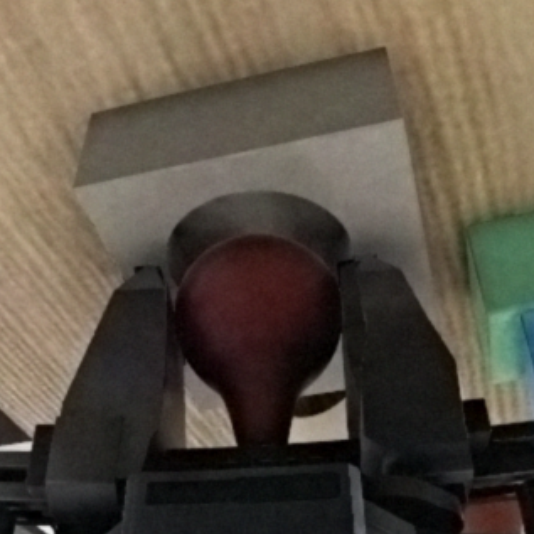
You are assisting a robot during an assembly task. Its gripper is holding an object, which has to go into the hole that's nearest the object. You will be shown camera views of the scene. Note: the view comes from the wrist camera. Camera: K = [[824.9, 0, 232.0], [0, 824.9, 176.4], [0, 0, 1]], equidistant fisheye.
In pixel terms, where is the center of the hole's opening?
(259, 260)
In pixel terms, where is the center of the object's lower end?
(257, 283)
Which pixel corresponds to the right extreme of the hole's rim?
(352, 259)
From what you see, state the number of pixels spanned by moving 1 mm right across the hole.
4.9
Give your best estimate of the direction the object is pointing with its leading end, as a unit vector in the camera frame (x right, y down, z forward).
[0.00, -0.61, 0.79]
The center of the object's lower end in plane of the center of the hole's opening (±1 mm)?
No
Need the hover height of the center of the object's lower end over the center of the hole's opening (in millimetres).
5 mm
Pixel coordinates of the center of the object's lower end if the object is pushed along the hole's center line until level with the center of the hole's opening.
(257, 266)
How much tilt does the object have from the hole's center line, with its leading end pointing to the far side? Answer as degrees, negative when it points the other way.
3.2
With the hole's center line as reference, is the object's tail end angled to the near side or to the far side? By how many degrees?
Near side, 3.2°
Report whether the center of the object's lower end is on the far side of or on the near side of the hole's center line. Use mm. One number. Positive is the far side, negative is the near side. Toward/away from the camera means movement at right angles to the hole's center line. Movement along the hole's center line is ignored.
2
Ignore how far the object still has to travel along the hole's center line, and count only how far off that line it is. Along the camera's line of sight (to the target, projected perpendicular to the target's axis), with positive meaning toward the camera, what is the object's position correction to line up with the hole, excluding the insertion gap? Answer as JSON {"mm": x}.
{"mm": 2}
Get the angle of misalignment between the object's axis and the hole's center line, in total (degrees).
3.4°
